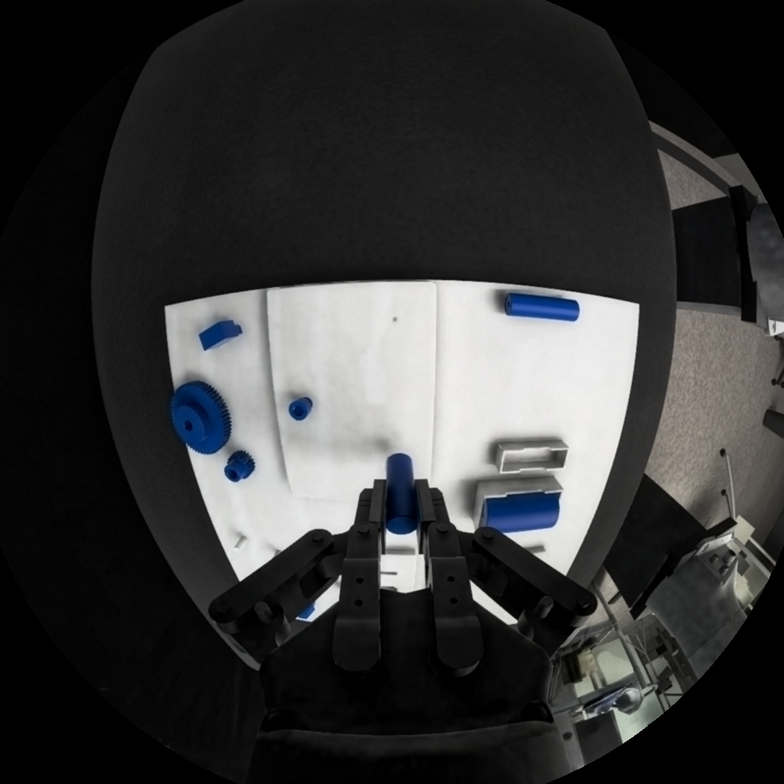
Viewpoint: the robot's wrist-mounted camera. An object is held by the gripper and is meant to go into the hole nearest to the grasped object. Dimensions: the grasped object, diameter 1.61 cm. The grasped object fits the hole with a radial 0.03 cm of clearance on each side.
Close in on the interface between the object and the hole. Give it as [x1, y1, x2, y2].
[320, 400, 470, 550]
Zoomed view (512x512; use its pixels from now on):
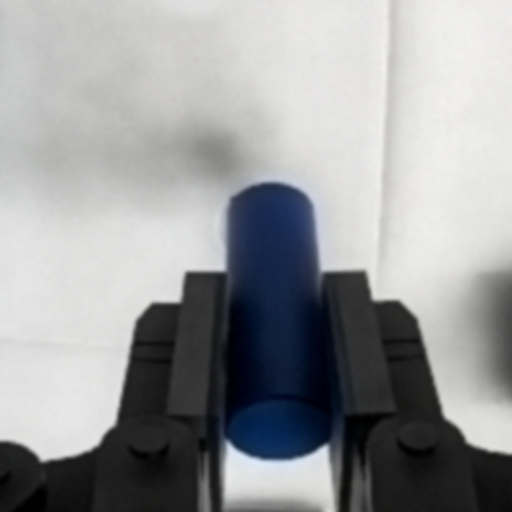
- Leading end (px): (270, 215)
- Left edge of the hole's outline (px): (216, 223)
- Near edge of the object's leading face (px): (274, 180)
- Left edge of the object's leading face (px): (226, 213)
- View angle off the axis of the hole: 31°
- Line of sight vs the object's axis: 40°
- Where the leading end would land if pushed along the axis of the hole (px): (273, 180)
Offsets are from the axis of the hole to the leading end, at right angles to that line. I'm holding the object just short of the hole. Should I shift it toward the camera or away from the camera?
I should shift it away from the camera.
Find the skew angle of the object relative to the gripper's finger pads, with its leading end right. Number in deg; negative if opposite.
-1
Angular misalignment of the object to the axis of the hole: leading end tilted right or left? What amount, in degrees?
Left, 4°
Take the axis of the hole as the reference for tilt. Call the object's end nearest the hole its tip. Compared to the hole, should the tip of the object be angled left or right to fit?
Right.
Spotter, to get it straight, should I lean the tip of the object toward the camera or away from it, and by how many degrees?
Away from the camera, 10°
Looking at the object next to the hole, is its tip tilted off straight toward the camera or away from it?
Its tip is tilted off toward the camera.
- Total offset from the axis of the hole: 1.10 cm
